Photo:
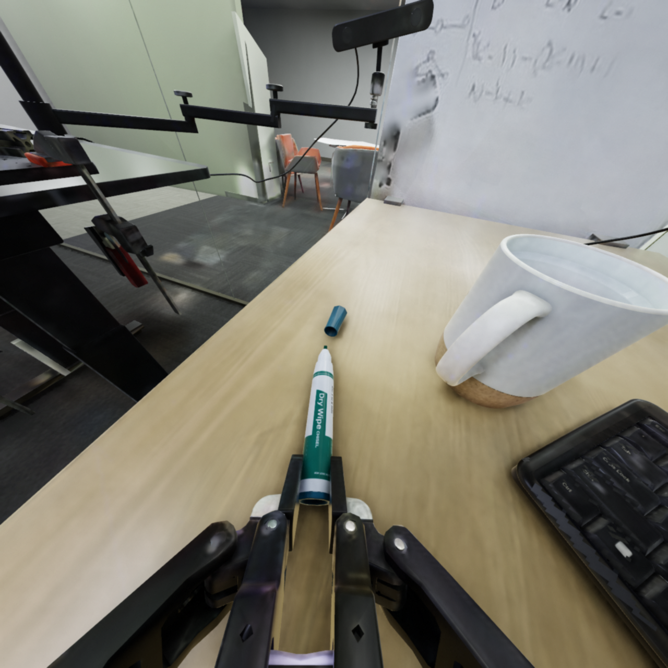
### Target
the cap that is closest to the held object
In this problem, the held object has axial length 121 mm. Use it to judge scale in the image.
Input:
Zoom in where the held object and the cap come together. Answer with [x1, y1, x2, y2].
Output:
[270, 290, 370, 390]
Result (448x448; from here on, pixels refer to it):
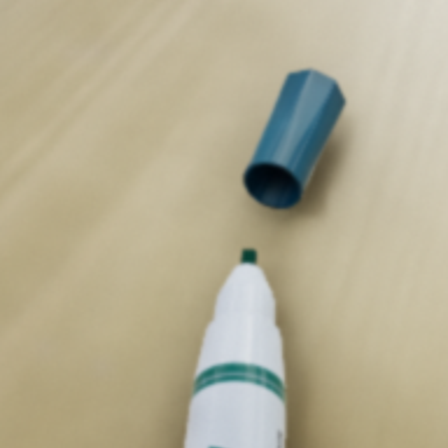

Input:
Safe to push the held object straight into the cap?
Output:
No. Swing the held object's tail end 14° left and 7° to the far side, pivoting on its leading end. Move the held object 3.4 mm to the near side. Then push it straight in.

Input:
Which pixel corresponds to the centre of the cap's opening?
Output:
(272, 185)

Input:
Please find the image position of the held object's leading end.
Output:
(249, 251)

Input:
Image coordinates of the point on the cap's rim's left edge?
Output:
(246, 174)

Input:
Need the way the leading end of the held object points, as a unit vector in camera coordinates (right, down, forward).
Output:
[0.02, -0.67, 0.74]

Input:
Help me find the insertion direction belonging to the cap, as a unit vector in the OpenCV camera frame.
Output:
[0.29, -0.67, 0.69]

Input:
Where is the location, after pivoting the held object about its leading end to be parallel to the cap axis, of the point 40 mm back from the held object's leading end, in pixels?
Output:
(183, 401)

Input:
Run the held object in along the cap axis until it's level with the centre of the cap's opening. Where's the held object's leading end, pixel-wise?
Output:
(273, 197)
